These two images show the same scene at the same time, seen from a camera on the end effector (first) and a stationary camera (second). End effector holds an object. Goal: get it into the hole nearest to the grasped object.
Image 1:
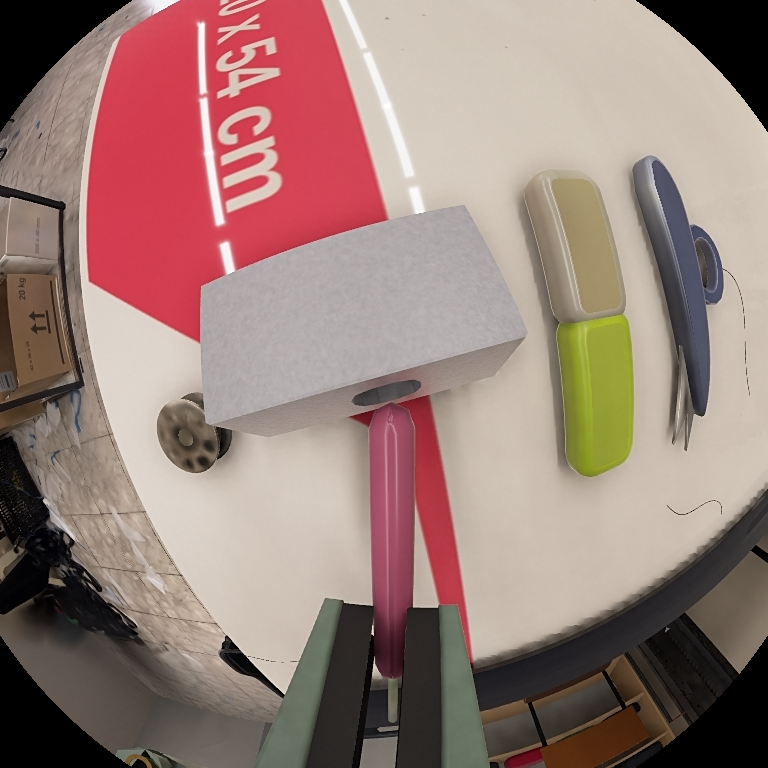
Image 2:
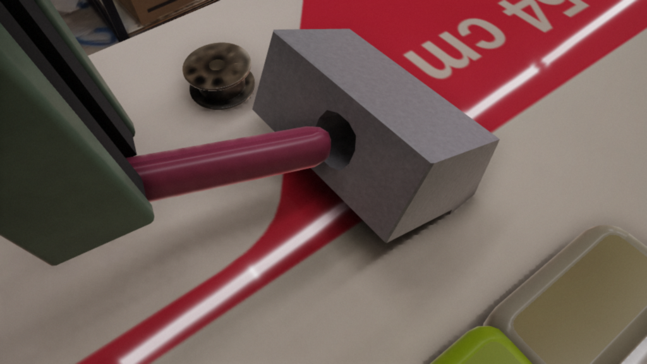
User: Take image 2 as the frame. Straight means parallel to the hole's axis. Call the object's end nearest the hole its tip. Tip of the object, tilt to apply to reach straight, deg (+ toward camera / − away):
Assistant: -19°
